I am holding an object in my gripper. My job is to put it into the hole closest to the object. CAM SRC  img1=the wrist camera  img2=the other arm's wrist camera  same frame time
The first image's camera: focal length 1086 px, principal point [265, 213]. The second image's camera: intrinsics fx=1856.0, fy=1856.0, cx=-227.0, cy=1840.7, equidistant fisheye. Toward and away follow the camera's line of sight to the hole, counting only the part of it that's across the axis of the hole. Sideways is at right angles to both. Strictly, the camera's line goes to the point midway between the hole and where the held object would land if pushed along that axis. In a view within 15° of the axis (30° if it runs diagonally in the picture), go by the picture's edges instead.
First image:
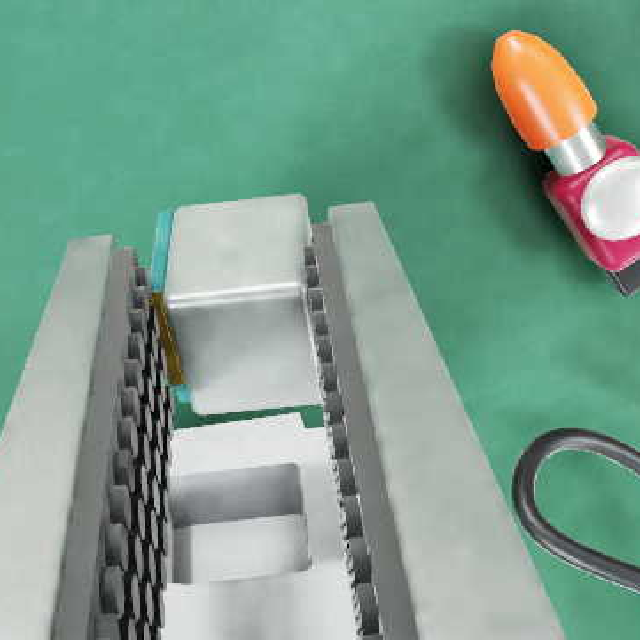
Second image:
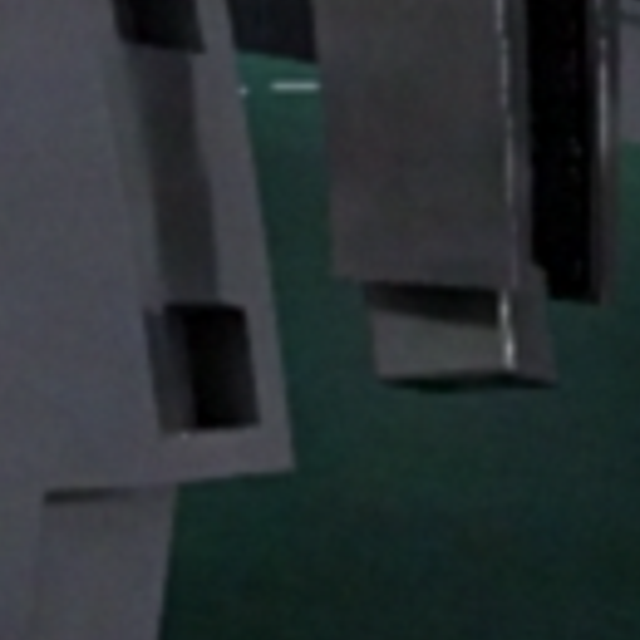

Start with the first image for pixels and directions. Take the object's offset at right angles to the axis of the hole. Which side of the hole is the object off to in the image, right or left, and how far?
Right, 5.0 mm
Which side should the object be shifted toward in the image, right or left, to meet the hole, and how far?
Left, 5.0 mm
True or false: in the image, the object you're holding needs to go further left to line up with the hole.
True
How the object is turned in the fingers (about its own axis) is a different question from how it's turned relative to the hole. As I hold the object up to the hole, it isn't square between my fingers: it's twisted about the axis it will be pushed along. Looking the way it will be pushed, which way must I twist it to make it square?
Counterclockwise
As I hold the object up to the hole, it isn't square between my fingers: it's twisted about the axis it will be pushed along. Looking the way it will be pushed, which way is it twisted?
Clockwise
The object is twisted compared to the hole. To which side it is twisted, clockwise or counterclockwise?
Clockwise
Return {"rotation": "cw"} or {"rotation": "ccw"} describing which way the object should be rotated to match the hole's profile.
{"rotation": "ccw"}
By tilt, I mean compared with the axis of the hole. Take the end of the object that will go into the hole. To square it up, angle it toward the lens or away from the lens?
Toward the lens
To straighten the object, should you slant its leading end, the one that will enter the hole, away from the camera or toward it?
toward
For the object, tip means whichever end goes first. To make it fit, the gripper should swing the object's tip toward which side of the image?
Left
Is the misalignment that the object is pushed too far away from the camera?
No
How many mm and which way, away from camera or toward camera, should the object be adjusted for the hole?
4.0 mm away from the camera.
